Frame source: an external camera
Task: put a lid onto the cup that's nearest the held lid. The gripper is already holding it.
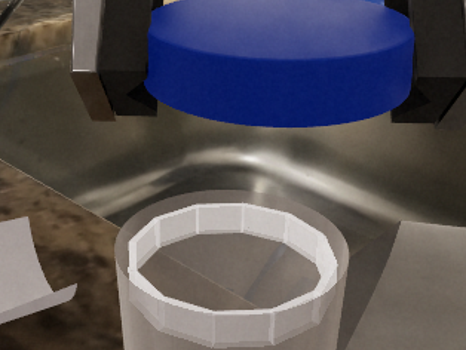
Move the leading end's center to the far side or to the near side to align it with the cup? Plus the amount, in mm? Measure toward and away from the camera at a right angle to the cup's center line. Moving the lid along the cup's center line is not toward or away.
2.8 mm to the near side
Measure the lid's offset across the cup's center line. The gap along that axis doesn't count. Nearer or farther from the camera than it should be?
farther
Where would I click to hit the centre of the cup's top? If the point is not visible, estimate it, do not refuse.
[230, 252]
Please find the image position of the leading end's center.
[274, 76]
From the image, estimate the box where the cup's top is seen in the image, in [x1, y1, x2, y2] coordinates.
[127, 203, 335, 315]
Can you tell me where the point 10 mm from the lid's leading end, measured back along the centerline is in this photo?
[276, 20]
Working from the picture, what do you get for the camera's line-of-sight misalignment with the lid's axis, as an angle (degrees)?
71
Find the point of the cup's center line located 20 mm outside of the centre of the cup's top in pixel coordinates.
[232, 156]
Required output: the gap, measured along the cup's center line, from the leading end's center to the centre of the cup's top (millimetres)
34.4
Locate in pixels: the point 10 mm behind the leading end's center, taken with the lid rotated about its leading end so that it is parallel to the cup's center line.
[276, 20]
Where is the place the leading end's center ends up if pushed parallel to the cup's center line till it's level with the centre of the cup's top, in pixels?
[267, 246]
